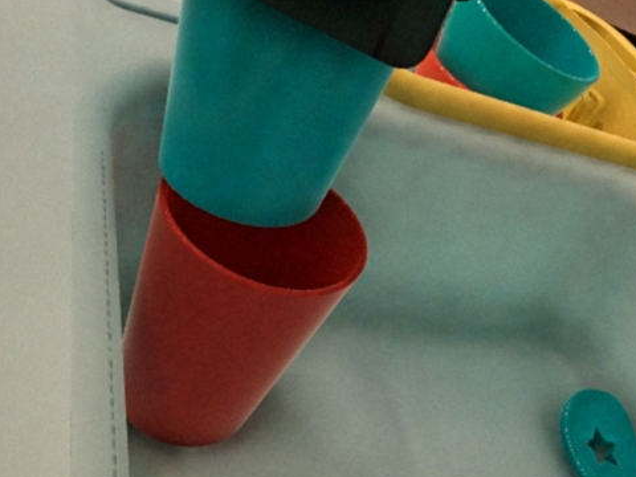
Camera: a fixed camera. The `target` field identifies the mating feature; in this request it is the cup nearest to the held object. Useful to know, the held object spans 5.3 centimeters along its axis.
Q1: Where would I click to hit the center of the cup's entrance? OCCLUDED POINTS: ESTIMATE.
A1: (270, 214)
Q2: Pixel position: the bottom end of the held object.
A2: (242, 177)
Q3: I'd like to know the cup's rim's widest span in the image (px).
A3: 208
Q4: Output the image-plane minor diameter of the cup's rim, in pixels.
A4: 120
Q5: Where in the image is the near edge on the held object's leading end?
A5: (220, 218)
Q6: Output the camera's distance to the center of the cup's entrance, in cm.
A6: 14.7 cm
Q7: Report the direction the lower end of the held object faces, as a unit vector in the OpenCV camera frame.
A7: [-0.39, 0.80, 0.45]
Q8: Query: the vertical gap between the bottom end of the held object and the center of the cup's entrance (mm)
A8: 4
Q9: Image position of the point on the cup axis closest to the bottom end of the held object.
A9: (276, 200)
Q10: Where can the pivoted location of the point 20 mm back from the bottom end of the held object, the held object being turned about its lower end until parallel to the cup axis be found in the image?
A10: (281, 91)
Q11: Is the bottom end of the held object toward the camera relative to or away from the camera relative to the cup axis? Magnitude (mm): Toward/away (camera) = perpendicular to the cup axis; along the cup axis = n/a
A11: 2 mm away
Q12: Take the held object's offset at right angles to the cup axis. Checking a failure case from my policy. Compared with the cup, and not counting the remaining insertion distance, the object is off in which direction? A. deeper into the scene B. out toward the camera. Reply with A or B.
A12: A
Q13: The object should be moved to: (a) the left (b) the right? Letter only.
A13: b
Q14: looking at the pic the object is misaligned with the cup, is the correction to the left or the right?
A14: to the right
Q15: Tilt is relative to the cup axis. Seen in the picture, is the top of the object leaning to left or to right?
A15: left
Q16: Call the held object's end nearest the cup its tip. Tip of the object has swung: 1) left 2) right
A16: 2
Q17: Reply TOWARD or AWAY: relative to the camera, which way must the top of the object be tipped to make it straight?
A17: TOWARD
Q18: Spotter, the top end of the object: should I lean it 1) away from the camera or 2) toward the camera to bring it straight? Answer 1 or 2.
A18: 2
